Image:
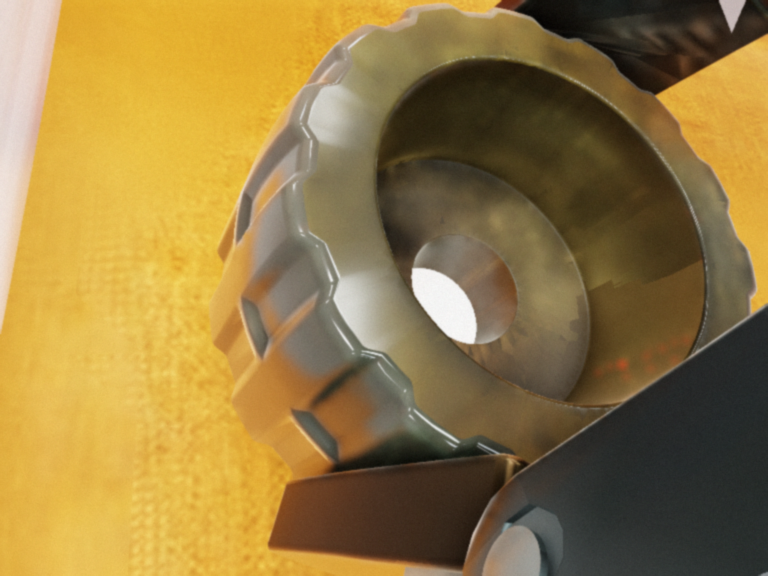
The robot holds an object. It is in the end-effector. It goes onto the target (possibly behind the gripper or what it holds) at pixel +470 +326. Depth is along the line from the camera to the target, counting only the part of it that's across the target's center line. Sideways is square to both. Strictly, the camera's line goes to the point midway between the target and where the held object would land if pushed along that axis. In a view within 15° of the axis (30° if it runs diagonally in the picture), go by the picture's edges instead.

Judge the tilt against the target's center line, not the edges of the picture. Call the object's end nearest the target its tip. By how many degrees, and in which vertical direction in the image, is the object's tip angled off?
1.7° up

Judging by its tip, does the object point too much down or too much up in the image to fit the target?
up

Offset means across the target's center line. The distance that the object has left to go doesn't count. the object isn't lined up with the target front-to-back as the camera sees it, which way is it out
forward, toward the camera

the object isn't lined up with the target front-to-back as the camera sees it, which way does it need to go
back, away from the camera
